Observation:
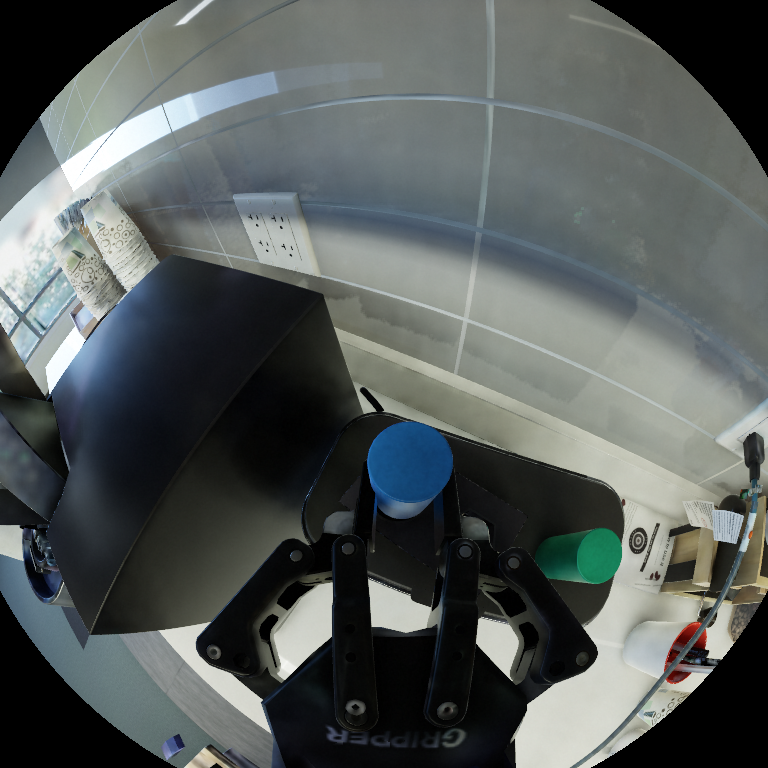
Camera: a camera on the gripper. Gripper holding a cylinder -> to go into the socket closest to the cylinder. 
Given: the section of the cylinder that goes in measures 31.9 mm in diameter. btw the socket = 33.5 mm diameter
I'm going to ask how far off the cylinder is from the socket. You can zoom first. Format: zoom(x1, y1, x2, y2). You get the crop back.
zoom(350, 430, 480, 560)
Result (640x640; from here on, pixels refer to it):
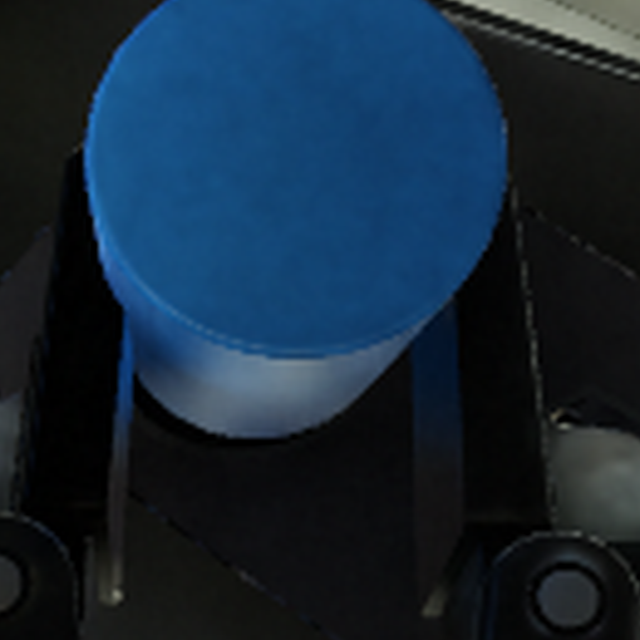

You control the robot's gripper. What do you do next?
Swing the cylinder's rear end 5° left, pivoting on its leading end. Move the cylinder 2.3 mm left and 0.6 mm up in the image. Then push it straight in.
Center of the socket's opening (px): (240, 308)
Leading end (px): (258, 301)
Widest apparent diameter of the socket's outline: 289 px
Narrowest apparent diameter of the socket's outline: 272 px
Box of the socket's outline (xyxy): [97, 173, 383, 447]
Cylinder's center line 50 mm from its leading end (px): (289, 192)
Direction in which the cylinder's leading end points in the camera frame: [0.01, 0.51, 0.86]
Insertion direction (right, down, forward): [0.10, 0.52, 0.85]

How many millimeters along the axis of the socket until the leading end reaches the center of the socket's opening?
Hard to tell from nearly end-on: roughly 0 to 14 mm. A side view would settle it.
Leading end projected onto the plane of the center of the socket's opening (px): (260, 312)
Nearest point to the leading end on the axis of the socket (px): (237, 297)
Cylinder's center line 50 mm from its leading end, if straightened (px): (232, 180)
